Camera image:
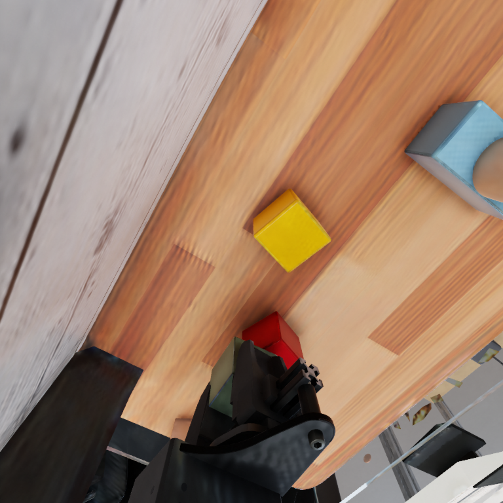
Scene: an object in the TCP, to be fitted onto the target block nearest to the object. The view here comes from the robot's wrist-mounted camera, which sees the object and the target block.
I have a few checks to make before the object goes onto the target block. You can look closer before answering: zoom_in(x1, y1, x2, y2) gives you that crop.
zoom_in(110, 210, 340, 440)
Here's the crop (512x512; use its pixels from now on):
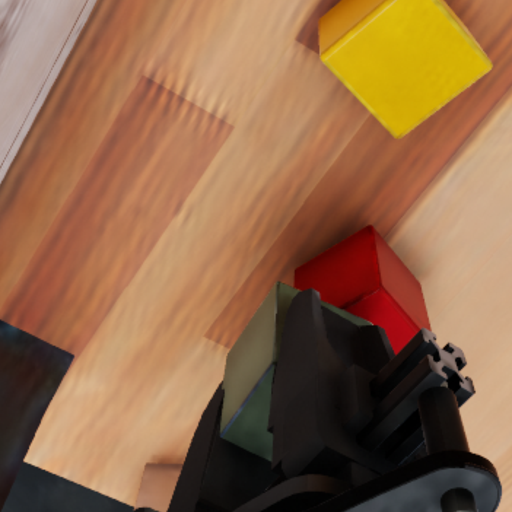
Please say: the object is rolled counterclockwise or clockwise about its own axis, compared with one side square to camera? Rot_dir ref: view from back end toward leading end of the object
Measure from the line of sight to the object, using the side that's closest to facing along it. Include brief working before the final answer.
Across its leading end, its midline runs from (251, 317) to (345, 358)
Square to the camera, that would run from (244, 338) to (353, 338)
So it's rolled about 29° clockwise
So: clockwise
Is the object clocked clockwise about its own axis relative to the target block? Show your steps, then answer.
Across its leading end, its midline runs from (251, 317) to (345, 358)
Matched to the target block, that would run from (266, 303) to (330, 371)
So it's rolled about 24° counterclockwise
So: no
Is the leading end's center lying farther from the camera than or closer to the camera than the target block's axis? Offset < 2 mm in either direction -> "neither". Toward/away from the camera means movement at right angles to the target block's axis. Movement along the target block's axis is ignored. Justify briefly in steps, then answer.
Leading end at (299, 338), target block at (364, 345)
Gap along the axis ≈ 3.9 mm
Pushed straight on, it lands at (299, 327)
Its miss has a component of 20.1 px closer to the camera
Scale that way ≈ 2.79 px/mm
Offset = 20.1 / 2.79 = 7.2 mm
So: closer
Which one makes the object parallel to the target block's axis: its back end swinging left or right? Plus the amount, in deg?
left, 1 degree
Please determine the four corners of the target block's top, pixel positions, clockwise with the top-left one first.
(289, 337), (380, 285), (438, 353), (350, 400)
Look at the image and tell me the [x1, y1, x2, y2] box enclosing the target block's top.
[289, 285, 438, 400]
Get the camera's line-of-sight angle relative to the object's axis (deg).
43 degrees
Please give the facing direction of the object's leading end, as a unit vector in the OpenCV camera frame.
[-0.02, -0.38, 0.93]
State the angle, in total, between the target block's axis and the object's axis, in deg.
1 degree
